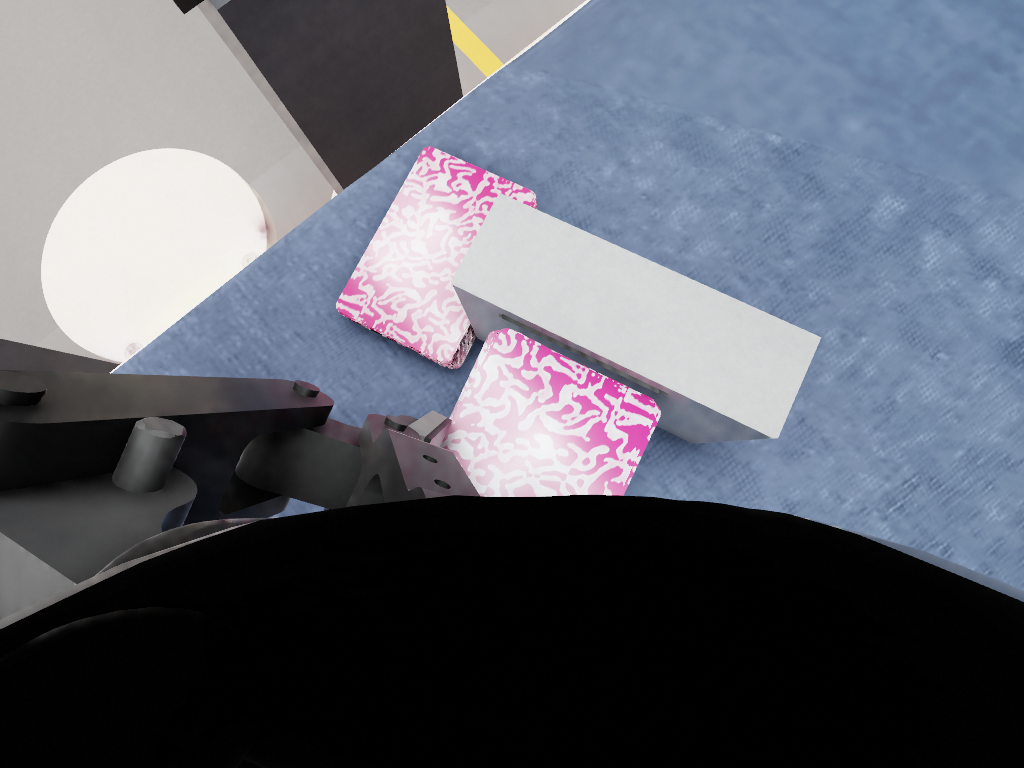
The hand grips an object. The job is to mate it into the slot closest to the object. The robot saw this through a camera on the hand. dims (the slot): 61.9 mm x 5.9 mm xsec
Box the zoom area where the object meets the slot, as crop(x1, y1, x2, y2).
crop(390, 210, 720, 540)
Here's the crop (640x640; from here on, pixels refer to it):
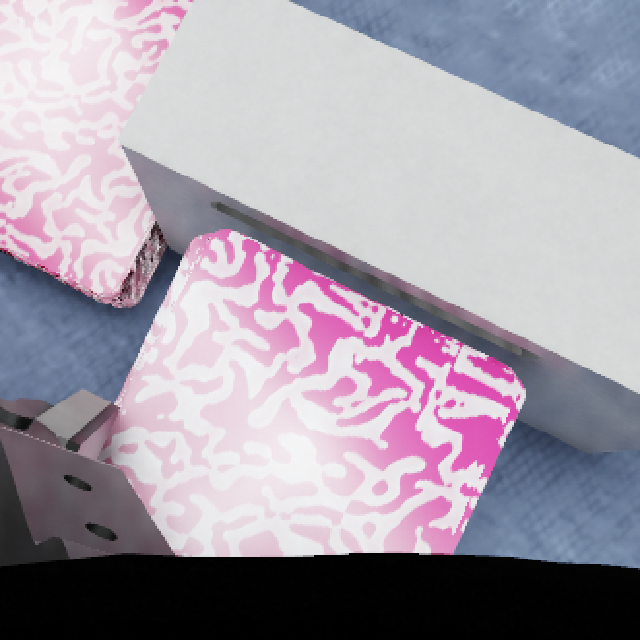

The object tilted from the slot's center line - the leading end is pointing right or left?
left

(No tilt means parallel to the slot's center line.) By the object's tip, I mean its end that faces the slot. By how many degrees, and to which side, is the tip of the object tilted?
2° to the left

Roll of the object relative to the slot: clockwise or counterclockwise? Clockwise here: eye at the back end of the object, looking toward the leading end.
clockwise

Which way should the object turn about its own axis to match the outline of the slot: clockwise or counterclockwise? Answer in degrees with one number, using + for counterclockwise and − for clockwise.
7

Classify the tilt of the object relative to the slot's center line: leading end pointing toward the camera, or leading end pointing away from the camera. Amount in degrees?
away, 1°
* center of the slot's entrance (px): [371, 280]
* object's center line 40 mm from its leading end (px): [265, 516]
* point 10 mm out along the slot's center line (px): [345, 332]
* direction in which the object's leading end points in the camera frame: [0.43, -0.89, 0.13]
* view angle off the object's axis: 77°
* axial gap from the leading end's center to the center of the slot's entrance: 3 mm
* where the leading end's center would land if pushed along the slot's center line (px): [374, 281]
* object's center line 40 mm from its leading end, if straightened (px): [259, 513]
